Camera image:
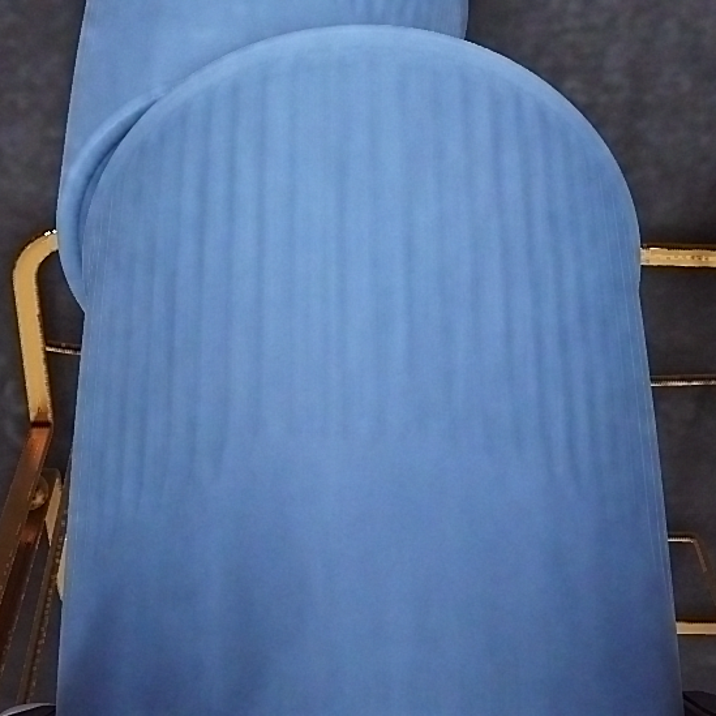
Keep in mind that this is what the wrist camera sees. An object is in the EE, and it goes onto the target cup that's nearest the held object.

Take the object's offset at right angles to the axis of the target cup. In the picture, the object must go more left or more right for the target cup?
More left
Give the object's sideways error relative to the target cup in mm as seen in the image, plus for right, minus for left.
+19.4 mm
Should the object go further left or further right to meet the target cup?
left
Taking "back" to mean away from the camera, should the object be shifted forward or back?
forward
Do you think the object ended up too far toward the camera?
No
